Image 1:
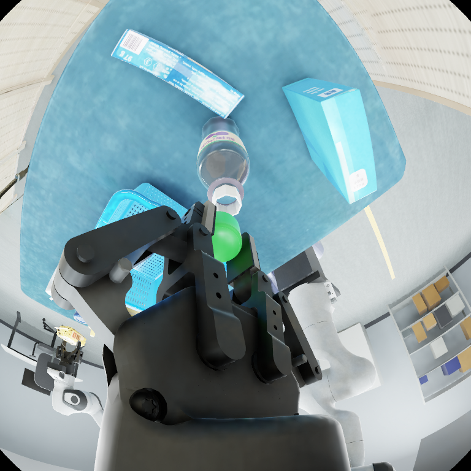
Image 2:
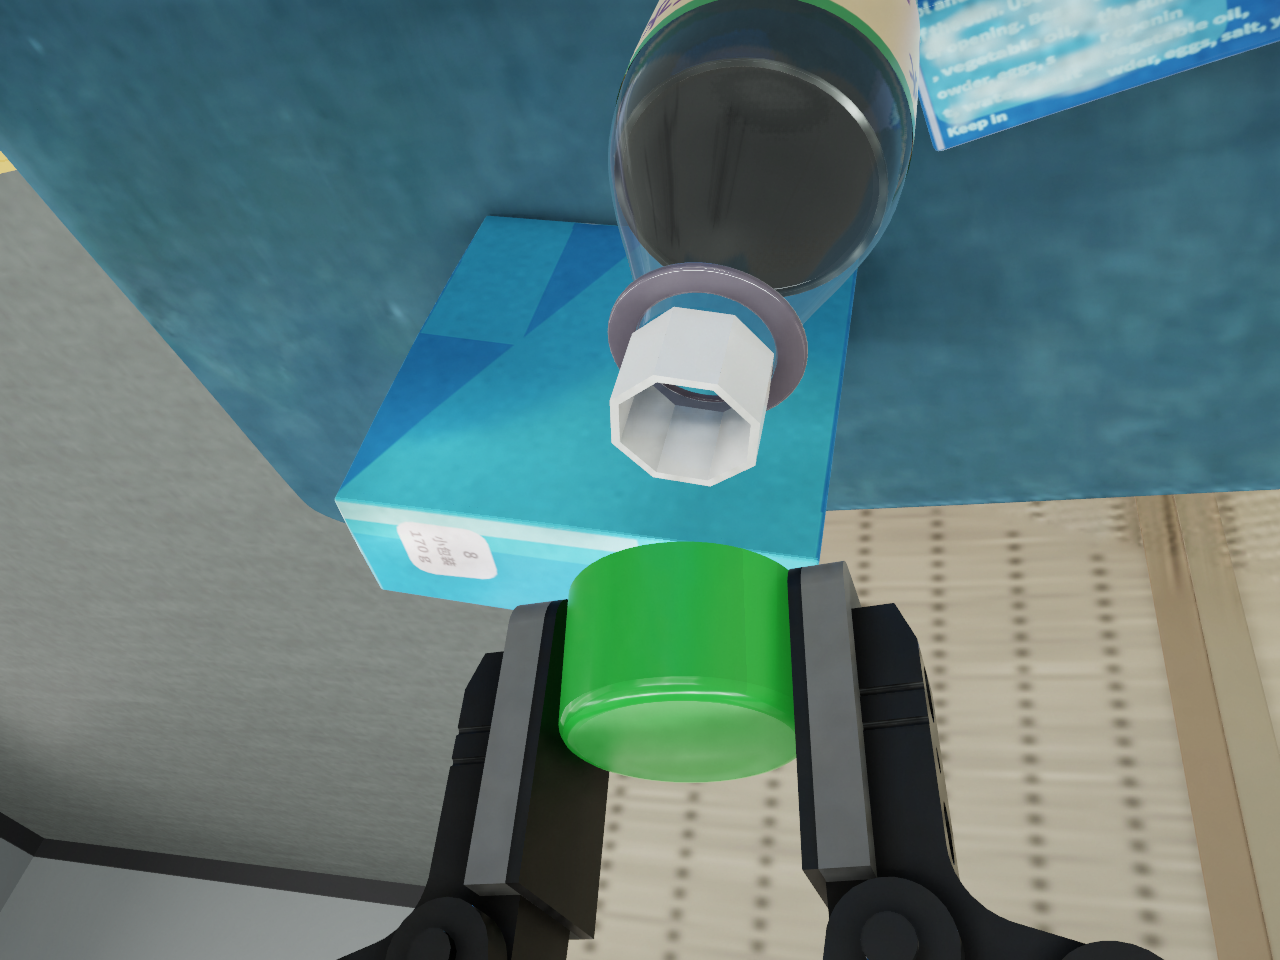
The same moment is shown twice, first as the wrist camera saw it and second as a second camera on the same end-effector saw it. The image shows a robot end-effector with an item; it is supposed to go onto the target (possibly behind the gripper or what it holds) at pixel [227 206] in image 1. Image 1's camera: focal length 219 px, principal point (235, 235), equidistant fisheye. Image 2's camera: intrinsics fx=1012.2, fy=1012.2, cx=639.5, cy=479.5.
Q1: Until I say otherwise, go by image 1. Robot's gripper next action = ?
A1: Swing the item's back end 11.9 degrees away from the viewer, pivoting on its leading end. Move the item 8.1 mm to the right and 3.9 mm away from the viewer. Then guide it straight on.
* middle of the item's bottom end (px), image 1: (218, 230)
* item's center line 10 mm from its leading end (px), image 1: (218, 237)
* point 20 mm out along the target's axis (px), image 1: (228, 221)
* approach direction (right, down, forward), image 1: [-0.09, -0.68, 0.73]
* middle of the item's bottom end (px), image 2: (685, 603)
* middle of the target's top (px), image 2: (683, 433)
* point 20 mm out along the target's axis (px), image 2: (657, 532)
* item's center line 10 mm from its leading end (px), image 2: (685, 674)
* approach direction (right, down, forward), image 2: [0.22, -0.75, 0.63]
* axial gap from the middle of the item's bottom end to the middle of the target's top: 34.7 mm
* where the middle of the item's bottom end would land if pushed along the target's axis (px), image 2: (728, 414)
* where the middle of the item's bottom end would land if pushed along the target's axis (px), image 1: (217, 203)
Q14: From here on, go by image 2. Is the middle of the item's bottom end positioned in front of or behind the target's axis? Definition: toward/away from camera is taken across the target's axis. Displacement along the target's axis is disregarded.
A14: in front
